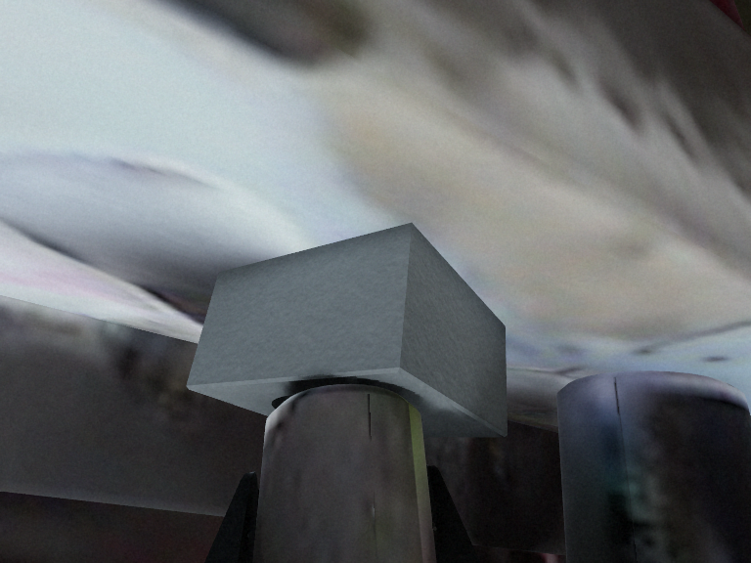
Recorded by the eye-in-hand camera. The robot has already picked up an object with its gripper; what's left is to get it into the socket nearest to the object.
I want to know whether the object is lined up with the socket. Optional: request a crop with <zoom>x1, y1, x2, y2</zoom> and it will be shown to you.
<zoom>180, 213, 530, 563</zoom>
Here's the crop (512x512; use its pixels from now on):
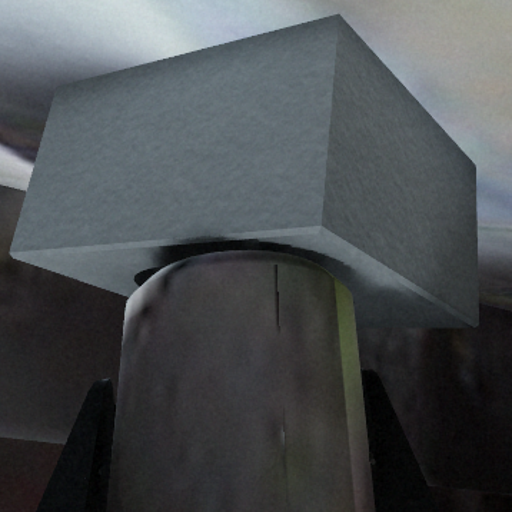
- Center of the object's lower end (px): [239, 289]
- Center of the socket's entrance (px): [243, 293]
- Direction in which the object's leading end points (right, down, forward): [-0.04, -0.80, 0.60]
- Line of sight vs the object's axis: 68°
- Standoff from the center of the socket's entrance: 2.9 mm
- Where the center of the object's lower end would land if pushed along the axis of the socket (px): [243, 264]
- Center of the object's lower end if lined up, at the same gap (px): [240, 315]
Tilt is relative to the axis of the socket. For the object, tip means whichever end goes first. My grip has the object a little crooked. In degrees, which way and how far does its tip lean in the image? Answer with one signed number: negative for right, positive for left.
7°
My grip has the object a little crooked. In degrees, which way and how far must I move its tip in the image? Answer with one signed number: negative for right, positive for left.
-7°
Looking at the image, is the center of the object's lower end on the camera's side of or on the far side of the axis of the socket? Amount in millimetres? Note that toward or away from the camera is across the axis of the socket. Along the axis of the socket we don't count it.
Camera's side, 16.5 mm
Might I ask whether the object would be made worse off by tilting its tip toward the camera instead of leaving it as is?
No
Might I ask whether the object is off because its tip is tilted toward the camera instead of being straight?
No
